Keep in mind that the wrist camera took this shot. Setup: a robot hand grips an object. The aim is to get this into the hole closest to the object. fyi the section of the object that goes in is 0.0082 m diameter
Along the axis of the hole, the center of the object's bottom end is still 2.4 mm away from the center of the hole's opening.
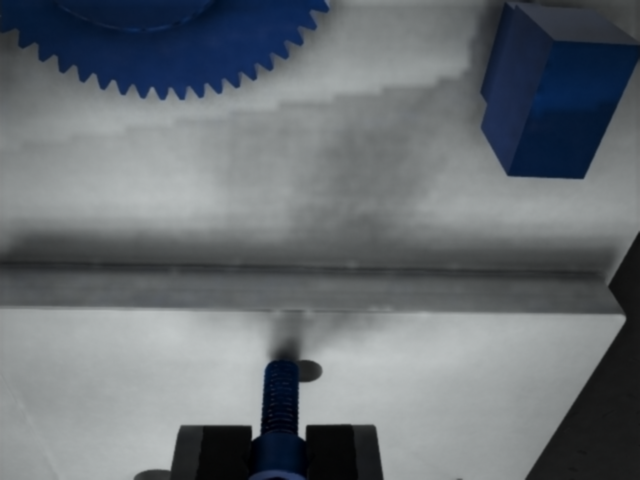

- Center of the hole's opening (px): (304, 371)
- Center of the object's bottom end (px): (281, 368)
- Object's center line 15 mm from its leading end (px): (279, 425)
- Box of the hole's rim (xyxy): [286, 360, 322, 382]
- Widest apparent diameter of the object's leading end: 35 px
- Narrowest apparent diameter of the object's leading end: 21 px
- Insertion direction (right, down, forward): [-0.03, -0.64, 0.77]
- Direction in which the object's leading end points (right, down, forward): [-0.02, -0.63, 0.77]
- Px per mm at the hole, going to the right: 4.0
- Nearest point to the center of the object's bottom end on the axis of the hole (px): (304, 379)
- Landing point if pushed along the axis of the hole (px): (282, 360)
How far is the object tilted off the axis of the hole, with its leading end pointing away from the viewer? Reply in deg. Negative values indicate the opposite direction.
1
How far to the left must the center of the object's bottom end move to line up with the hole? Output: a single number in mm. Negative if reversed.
-5.5
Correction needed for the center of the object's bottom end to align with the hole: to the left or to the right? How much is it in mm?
5.5 mm right
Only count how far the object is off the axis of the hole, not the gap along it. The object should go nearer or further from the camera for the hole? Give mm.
Further, 4.5 mm.
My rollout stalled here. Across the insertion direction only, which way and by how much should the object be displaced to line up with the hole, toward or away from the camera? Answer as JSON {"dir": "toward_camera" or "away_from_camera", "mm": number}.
{"dir": "away_from_camera", "mm": 4.5}
